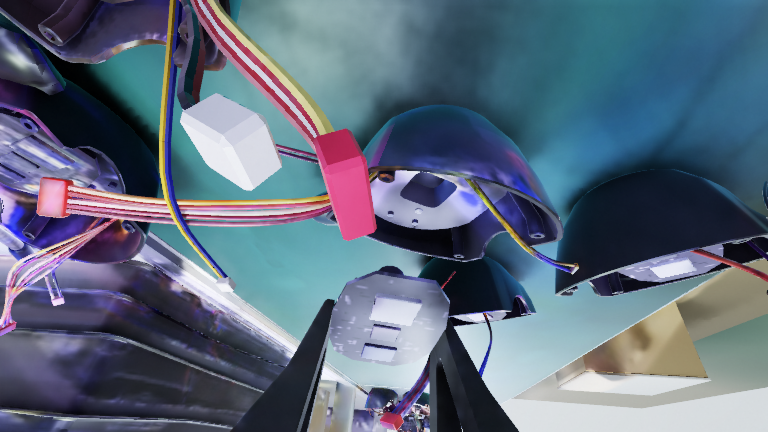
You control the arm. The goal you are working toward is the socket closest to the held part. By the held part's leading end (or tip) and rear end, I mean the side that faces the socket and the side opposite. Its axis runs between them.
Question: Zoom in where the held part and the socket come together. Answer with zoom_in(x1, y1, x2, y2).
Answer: zoom_in(270, 120, 530, 380)
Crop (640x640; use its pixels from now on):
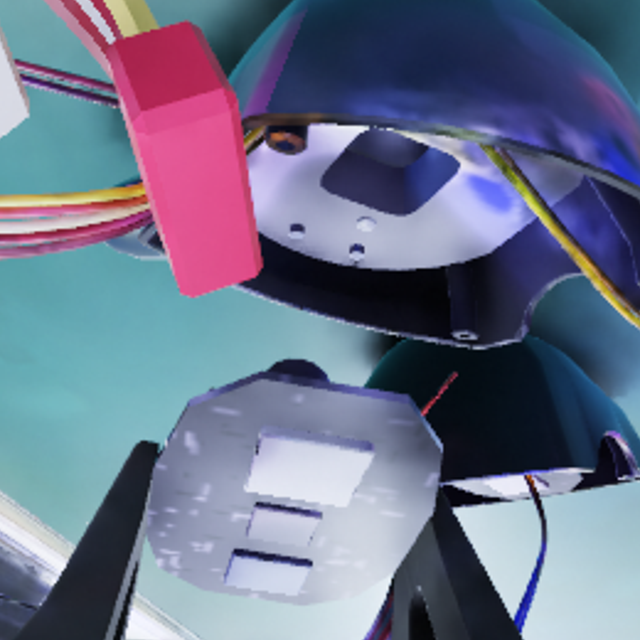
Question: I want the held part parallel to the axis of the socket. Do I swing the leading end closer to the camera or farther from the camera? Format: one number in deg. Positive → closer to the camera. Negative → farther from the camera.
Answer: 12
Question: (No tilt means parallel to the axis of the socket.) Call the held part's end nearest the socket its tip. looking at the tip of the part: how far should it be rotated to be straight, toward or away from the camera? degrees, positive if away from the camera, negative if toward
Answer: -12°
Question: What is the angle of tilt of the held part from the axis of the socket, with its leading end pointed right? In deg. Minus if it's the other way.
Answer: -1
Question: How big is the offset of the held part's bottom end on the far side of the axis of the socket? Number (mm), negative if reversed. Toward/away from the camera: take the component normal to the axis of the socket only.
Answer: 11.3
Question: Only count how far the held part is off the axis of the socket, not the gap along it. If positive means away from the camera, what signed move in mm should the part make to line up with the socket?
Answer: -11.3 mm
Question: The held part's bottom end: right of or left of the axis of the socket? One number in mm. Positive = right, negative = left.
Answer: -14.8
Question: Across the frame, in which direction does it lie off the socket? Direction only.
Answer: left
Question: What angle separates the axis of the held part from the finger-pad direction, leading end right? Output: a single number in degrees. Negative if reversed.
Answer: 0
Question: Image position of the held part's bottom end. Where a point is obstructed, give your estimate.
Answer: [296, 376]
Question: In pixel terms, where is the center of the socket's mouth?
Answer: [388, 174]
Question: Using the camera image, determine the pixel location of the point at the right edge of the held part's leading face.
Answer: [331, 377]
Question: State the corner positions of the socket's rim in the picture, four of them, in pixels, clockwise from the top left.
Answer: [368, 120], [471, 161], [406, 221], [311, 186]
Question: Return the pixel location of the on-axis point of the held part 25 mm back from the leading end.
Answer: [286, 513]
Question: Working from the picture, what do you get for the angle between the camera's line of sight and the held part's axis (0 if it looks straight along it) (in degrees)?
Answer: 53°
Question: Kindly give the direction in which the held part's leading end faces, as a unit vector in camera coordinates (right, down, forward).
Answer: [0.07, -0.69, 0.72]
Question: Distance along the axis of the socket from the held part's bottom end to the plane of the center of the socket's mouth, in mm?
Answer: 36.0 mm
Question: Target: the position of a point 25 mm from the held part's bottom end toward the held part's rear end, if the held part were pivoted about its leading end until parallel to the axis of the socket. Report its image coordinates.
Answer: [284, 526]
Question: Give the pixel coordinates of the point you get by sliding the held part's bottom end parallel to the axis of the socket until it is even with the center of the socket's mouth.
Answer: [309, 208]
